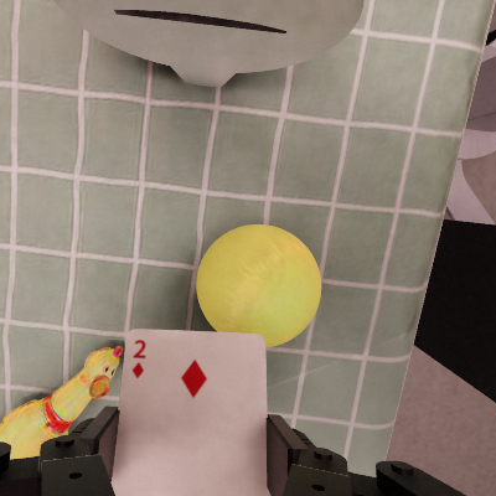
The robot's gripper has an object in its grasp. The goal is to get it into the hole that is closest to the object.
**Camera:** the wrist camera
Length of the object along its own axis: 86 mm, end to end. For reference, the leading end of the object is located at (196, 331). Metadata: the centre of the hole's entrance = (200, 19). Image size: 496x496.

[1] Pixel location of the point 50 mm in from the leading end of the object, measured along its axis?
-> (190, 474)
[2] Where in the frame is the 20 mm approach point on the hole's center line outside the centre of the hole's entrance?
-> (194, 80)
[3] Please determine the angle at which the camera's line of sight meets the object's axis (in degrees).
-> 84°
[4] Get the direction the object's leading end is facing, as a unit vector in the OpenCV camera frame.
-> [0.04, -0.94, 0.34]
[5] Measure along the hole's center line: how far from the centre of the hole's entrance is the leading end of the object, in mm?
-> 114.5 mm
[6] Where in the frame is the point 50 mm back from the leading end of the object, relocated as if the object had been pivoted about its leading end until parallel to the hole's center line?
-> (183, 440)
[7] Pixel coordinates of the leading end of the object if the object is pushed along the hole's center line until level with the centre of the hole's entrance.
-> (231, 25)
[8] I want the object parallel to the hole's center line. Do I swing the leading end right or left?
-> Right
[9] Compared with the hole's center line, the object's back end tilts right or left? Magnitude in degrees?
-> Right, 3°
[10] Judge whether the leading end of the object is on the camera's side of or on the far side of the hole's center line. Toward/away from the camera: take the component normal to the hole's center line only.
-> Far side
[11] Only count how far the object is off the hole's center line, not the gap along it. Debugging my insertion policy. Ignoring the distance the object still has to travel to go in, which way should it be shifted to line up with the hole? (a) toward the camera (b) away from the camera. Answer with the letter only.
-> a
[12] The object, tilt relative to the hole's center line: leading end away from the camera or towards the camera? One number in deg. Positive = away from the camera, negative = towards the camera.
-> 29
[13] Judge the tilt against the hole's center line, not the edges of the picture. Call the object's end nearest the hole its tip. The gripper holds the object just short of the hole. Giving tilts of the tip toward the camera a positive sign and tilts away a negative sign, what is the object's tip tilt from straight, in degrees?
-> -29°
